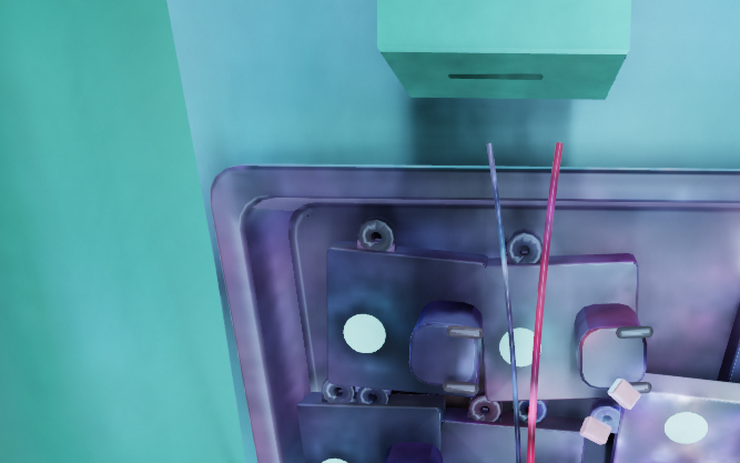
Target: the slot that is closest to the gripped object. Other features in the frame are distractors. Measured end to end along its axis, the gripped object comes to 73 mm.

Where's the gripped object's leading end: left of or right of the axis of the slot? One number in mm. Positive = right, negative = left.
5

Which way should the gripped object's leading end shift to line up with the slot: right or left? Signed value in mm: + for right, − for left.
-5

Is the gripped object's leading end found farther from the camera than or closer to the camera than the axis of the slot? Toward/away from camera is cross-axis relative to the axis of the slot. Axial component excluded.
Farther

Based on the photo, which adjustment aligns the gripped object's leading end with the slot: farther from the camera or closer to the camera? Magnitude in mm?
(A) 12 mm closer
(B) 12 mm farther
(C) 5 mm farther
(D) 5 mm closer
D
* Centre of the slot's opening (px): (495, 76)
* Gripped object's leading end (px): (524, 142)
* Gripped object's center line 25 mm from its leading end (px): (523, 295)
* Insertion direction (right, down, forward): [0.01, -1.00, -0.08]
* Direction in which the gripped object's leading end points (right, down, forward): [0.01, -1.00, -0.03]
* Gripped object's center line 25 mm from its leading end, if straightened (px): (522, 295)
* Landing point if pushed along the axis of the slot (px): (525, 85)
